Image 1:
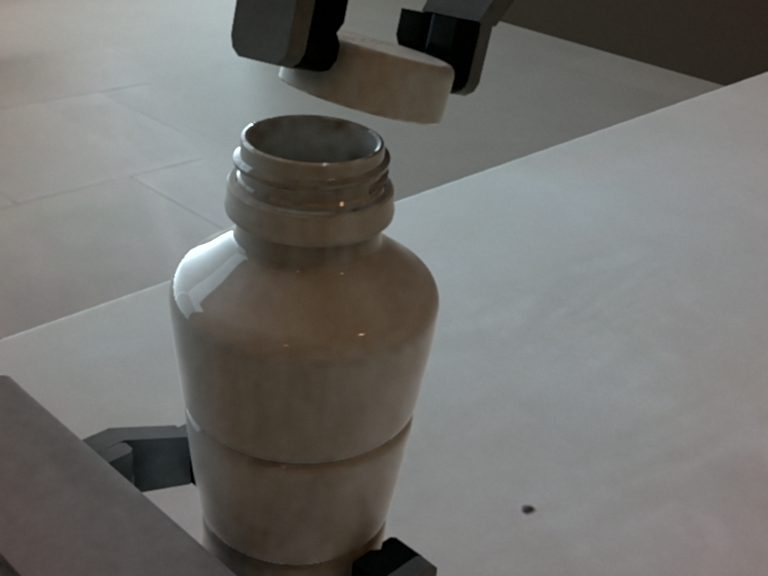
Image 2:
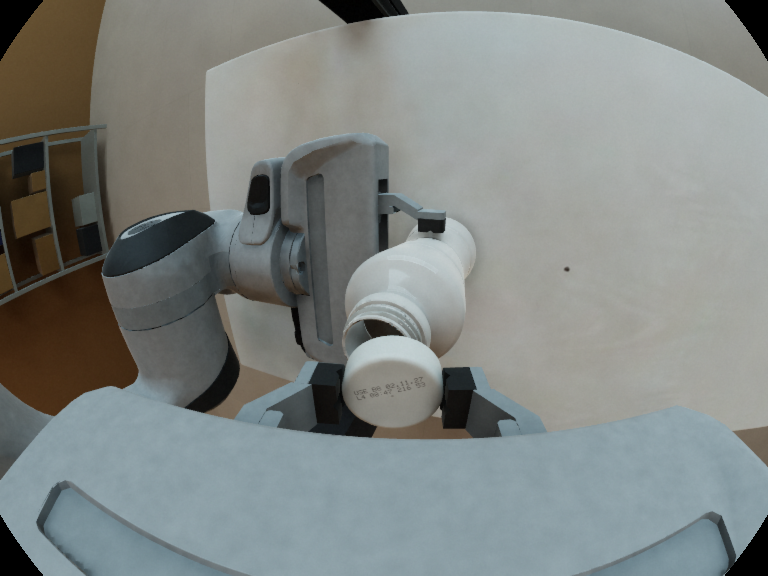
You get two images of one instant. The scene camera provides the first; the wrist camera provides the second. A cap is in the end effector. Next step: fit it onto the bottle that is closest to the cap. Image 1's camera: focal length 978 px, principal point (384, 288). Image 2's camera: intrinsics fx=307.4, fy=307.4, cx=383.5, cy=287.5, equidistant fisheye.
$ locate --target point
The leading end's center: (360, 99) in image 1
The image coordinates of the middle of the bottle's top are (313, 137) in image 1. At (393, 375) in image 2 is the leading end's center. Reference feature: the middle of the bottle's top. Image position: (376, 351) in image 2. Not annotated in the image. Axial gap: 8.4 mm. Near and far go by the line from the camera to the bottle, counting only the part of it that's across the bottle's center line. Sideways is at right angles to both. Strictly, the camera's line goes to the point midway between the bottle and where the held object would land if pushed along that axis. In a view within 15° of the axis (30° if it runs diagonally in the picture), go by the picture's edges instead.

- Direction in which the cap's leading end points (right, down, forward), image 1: [-0.27, 0.91, 0.30]
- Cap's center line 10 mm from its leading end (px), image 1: (372, 56)
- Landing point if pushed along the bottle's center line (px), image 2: (399, 363)
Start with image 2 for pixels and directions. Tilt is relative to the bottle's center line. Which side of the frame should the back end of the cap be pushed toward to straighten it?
Left
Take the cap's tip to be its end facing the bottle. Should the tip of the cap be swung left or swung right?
It should be swung right.
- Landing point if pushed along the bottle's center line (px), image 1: (358, 134)
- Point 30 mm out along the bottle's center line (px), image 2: (346, 395)
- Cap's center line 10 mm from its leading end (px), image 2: (392, 392)
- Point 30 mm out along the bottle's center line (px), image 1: (319, 5)
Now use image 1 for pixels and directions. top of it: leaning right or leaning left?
right
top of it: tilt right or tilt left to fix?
left
